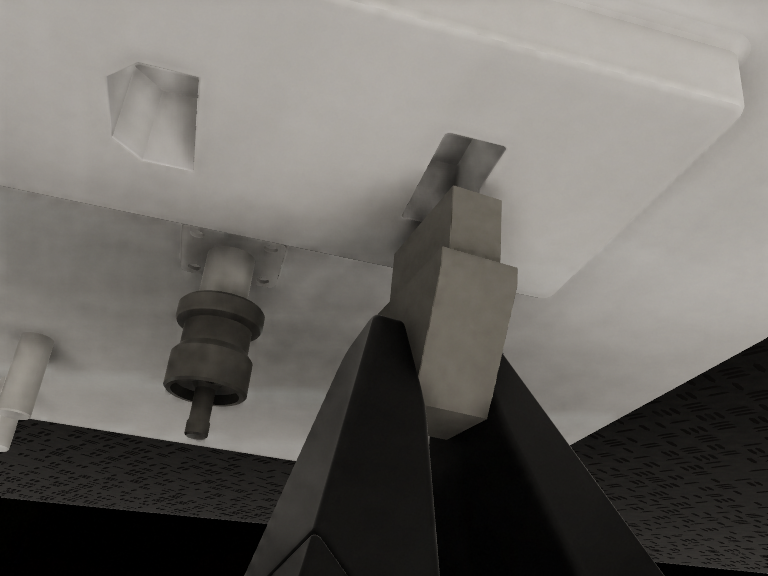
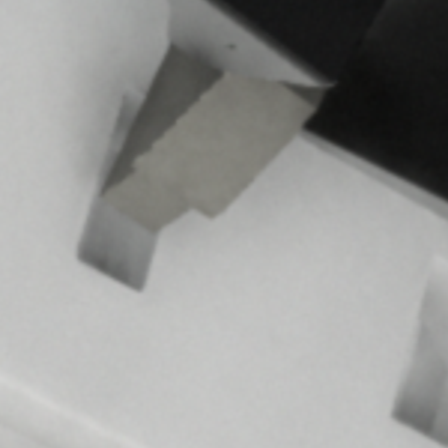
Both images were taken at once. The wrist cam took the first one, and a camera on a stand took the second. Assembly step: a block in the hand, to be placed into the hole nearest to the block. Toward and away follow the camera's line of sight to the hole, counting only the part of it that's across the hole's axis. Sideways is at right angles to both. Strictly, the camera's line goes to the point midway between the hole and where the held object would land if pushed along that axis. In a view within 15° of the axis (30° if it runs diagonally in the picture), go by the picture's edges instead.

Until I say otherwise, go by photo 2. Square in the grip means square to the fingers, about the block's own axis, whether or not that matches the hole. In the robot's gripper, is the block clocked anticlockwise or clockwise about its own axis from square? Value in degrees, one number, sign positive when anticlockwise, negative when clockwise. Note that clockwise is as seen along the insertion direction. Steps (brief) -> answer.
Across its leading end, its midline runs from [133, 121] to [188, 159]
Square in the fingers, that would run from [133, 121] to [188, 160]
So it's rolled about 1° anticlockwise
Final answer: 1

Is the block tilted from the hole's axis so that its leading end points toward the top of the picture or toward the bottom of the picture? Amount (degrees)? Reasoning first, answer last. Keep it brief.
Leading end at [161, 140]
10 mm back along its center line: [213, 103]
If it were straight, that would be at [214, 103]
The difference has a component of 0.3 px toward the bottom of the picture
At about 10.75 px/mm, that's 0.3 / 10.75 = 0.0 mm
Its rear end leans asin(0.0 / 10) = 0° that way
Final answer: 0°

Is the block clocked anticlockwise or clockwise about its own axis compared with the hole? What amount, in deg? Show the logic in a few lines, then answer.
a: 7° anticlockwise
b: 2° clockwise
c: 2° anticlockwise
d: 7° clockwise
Across its leading end, its midline runs from [133, 121] to [188, 159]
Matched to the hole, that would run from [132, 125] to [189, 156]
So it's rolled about 7° clockwise
Final answer: d

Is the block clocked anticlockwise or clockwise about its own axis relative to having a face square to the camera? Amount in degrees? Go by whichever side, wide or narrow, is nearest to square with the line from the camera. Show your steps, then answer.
Across its leading end, its midline runs from [133, 121] to [188, 159]
Square to the camera, that would run from [141, 112] to [180, 168]
So it's rolled about 25° anticlockwise
Final answer: 25° anticlockwise

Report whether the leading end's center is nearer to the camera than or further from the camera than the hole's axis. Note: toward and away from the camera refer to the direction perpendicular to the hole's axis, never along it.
further

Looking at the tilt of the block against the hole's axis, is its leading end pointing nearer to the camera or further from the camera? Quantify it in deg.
1° further
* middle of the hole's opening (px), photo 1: [449, 185]
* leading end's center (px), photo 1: [444, 229]
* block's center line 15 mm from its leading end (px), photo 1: [437, 335]
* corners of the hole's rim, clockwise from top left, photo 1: [445, 132], [507, 147], [453, 229], [400, 217]
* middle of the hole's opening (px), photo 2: [135, 189]
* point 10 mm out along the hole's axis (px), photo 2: [187, 152]
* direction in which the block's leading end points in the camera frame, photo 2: [-0.51, 0.31, 0.81]
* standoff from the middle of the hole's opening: 4.4 mm
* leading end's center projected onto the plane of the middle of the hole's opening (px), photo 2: [138, 156]
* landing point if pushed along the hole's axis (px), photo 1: [446, 200]

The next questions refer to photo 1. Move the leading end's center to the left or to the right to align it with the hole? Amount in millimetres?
0.3 mm right
